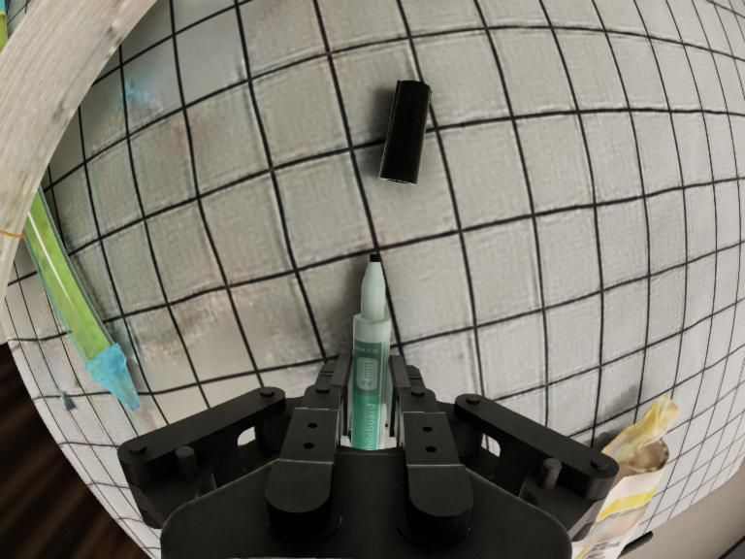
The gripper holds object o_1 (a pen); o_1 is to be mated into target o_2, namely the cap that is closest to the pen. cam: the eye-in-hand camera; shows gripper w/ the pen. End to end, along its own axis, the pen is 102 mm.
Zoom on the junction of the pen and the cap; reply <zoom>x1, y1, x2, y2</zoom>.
<zoom>290, 120, 500, 330</zoom>
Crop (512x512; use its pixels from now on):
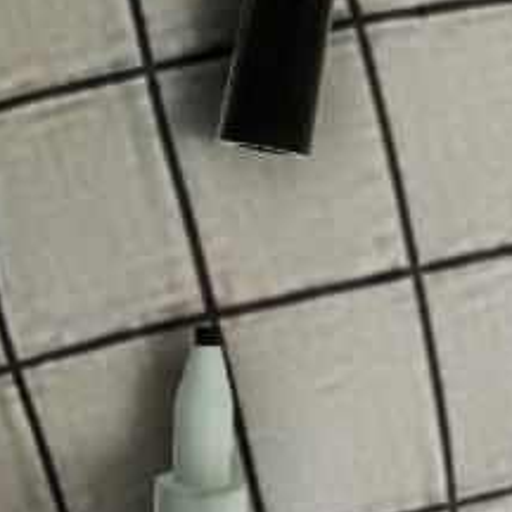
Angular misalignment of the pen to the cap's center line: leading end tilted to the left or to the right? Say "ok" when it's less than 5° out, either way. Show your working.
Leading end at (207, 326)
20 mm back along its center line: (202, 441)
If it were straight, that would be at (187, 437)
The difference has a component of 15.6 px to the right
At about 5.71 px/mm, that's 15.6 / 5.71 = 2.7 mm
Its rear end leans asin(2.7 / 20) = 8° that way, so its leading end points to the left
Answer: Left
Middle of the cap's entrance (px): (263, 149)
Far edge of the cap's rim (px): (263, 151)
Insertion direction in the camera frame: [0.17, -0.96, -0.23]
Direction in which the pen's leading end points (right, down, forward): [0.04, -0.99, -0.16]
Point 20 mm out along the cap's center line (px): (242, 268)
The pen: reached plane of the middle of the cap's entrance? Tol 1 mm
No
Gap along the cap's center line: 31.0 mm
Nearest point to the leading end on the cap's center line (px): (230, 332)
